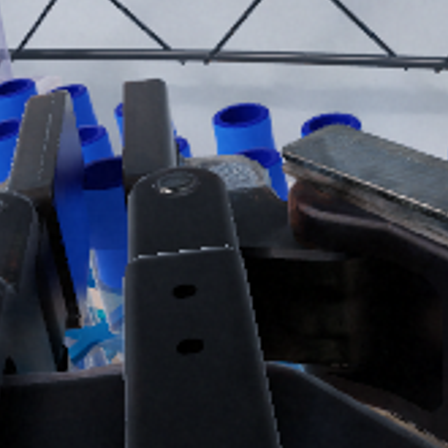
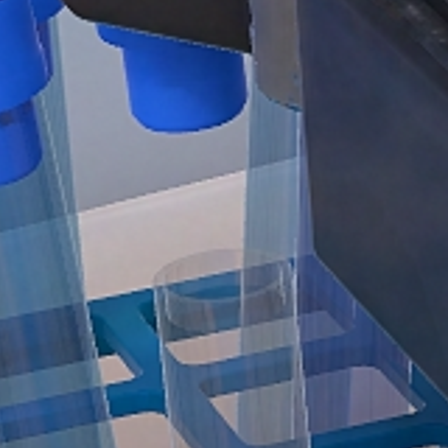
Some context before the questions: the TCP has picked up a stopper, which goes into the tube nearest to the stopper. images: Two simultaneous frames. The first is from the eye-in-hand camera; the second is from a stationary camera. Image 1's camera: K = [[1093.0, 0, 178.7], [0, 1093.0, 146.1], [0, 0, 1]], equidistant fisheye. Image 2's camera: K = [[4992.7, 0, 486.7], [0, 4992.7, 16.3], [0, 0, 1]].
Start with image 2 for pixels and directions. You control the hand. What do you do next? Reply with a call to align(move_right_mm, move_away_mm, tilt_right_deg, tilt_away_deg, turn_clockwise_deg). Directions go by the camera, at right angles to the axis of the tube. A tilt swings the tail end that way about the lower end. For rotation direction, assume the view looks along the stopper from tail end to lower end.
align(1.2, -5.7, 2, 0, 0)
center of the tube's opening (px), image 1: (119, 355)
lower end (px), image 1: (129, 275)
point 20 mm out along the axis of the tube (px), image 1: (99, 252)
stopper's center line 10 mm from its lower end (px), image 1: (118, 221)
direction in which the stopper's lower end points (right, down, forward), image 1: [0.15, 0.92, 0.37]
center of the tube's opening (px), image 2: (222, 275)
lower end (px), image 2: (191, 113)
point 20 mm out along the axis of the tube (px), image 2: (199, 53)
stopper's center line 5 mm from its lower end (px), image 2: (183, 58)
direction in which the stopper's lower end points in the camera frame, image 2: [0.11, 0.93, 0.34]
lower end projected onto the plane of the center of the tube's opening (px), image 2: (205, 251)
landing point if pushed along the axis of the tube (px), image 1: (140, 338)
